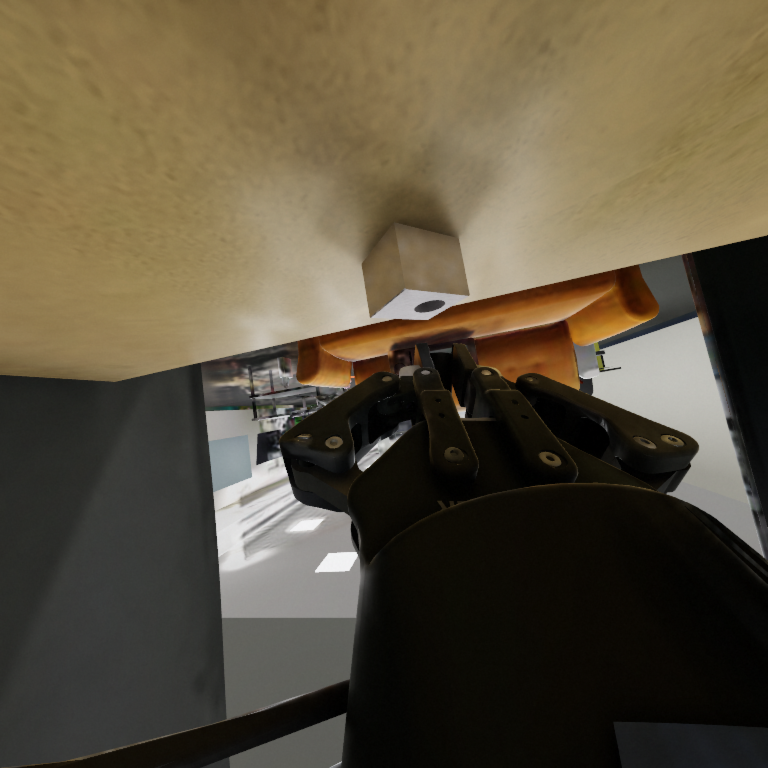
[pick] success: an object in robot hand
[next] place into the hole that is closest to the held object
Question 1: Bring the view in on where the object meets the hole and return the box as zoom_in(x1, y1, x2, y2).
zoom_in(380, 260, 500, 380)
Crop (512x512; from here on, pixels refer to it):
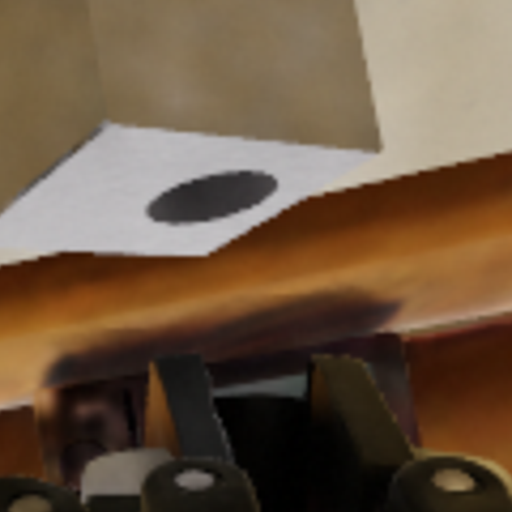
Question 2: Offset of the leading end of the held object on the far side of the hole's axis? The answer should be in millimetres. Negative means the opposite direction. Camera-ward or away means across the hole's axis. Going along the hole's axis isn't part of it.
0.0
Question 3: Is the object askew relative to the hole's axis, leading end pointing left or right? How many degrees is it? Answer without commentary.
right, 10 degrees
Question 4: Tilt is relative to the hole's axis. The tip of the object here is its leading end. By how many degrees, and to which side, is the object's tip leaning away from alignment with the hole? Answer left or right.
10 degrees, right
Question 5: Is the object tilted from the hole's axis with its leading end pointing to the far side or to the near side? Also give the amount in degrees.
far side, 2 degrees
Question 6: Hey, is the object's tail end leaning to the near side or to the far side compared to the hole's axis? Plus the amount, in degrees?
near side, 2 degrees
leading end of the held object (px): (251, 406)
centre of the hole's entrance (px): (211, 199)
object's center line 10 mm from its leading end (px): (251, 475)
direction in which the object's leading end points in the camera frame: [0.02, -0.99, 0.10]
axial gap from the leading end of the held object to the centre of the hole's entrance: 31.2 mm
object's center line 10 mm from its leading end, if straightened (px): (263, 474)
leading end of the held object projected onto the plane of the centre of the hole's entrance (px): (214, 198)
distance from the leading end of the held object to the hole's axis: 0.4 mm
